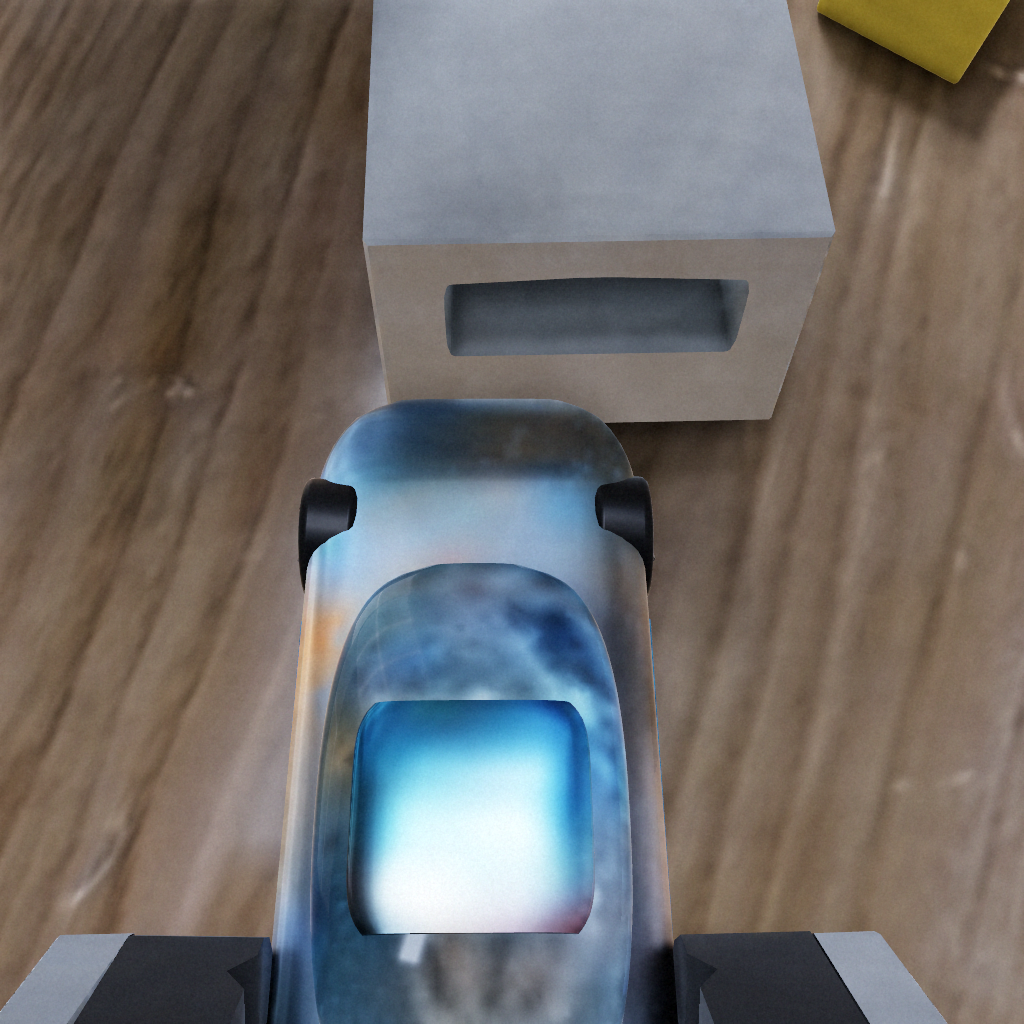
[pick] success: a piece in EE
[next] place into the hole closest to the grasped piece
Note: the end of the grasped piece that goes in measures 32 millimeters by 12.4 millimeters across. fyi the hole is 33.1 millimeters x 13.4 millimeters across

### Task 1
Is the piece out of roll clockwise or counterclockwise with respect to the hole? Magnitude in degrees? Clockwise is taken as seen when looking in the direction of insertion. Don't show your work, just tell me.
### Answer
0 degrees
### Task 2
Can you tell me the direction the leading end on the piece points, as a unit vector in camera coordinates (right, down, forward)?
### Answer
[-0.01, -0.86, 0.51]
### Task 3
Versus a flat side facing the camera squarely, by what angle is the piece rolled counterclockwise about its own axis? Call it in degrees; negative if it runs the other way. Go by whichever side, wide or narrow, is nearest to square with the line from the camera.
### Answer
2
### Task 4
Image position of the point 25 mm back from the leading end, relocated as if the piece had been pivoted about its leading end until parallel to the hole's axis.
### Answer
(482,633)
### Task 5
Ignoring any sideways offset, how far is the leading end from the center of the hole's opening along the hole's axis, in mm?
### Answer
16 mm
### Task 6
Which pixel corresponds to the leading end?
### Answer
(478,401)
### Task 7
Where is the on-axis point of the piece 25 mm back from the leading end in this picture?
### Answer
(476,631)
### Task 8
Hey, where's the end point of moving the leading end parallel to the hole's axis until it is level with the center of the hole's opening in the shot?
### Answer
(476,279)
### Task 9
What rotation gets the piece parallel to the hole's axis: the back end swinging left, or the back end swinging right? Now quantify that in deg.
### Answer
Right, 1 degree
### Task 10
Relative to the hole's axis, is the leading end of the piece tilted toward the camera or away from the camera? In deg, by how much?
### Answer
Away, 1 degree
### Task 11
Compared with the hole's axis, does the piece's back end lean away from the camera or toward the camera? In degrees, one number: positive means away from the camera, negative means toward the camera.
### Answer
-1
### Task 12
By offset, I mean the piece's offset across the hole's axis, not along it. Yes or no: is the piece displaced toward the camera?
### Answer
Yes
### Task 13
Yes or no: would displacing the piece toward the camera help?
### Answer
No
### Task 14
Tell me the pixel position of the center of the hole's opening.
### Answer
(594,317)
